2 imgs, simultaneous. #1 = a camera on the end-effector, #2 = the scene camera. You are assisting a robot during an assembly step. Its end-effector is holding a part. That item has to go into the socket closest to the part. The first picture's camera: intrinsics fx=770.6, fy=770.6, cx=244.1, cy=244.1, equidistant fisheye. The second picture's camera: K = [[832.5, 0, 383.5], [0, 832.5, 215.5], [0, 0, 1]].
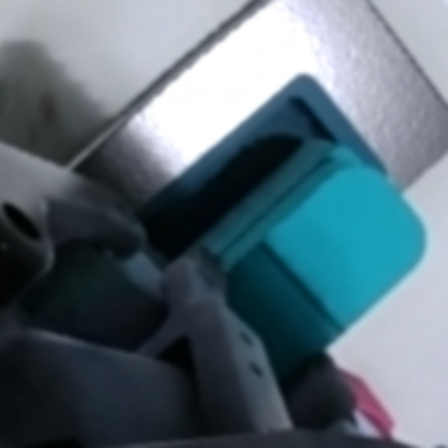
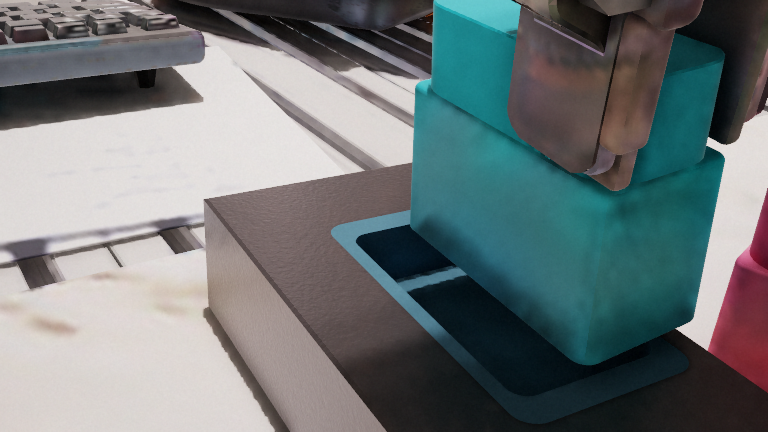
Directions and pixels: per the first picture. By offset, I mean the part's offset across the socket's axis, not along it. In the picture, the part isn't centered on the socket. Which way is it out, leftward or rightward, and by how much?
Rightward, 6 mm

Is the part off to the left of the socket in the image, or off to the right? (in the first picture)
It's off to the right.

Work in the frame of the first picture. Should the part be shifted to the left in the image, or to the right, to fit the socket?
It should be shifted to the left.

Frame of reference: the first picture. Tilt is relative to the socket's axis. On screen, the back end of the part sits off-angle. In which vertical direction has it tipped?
Up

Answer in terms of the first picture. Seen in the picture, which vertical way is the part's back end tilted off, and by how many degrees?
Up, 3°

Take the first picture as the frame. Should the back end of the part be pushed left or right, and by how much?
Right, 3°

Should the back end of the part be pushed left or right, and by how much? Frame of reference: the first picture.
Right, 3°

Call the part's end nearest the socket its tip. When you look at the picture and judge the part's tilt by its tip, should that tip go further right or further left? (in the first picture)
The tip should go further left.

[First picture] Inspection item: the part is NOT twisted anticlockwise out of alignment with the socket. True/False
False

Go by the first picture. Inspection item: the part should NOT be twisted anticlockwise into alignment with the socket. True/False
True

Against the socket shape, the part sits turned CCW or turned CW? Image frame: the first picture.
CCW

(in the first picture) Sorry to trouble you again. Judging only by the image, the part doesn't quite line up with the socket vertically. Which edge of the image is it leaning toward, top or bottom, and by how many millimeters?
Bottom, 10 mm
